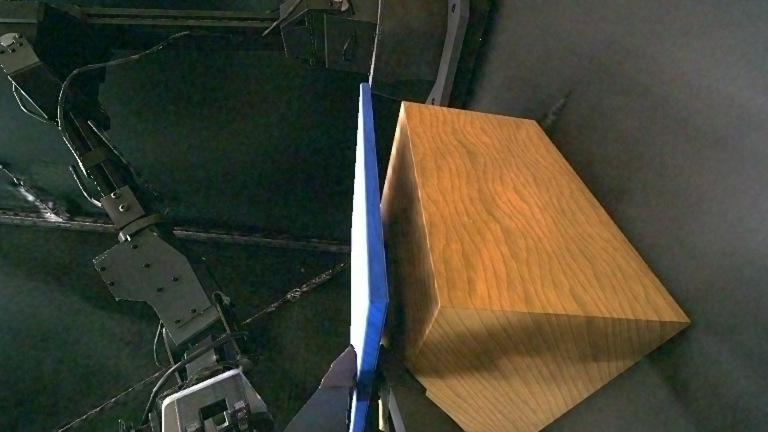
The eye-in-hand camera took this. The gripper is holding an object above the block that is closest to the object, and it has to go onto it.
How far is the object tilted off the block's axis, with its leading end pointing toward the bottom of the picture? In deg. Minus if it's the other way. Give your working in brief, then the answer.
Leading end at [366, 246]
10 mm back along its center line: [348, 246]
If it were straight, that would be at [348, 245]
The difference has a component of 1.0 px toward the bottom of the picture
At about 1.74 px/mm, that's 1.0 / 1.74 = 0.6 mm
Its tail end leans asin(0.6 / 10) = 3° that way, so its leading end points toward the top of the picture
So: -3
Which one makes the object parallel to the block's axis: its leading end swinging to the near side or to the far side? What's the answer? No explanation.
Far side
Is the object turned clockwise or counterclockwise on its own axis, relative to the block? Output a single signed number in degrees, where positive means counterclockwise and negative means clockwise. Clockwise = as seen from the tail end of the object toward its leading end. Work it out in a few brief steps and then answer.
Across its leading end, its midline runs from [363, 167] to [370, 395]
Matched to the block, that would run from [363, 166] to [370, 396]
So it's rolled about 1° counterclockwise
So: 1
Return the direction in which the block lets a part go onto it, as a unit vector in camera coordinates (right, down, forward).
[0.99, 0.10, 0.14]
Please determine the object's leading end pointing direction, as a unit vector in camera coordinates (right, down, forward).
[0.99, 0.04, 0.12]
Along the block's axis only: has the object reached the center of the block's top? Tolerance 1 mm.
No
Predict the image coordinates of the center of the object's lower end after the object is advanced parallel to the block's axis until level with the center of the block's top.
[396, 249]
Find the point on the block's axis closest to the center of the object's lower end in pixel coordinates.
[363, 249]
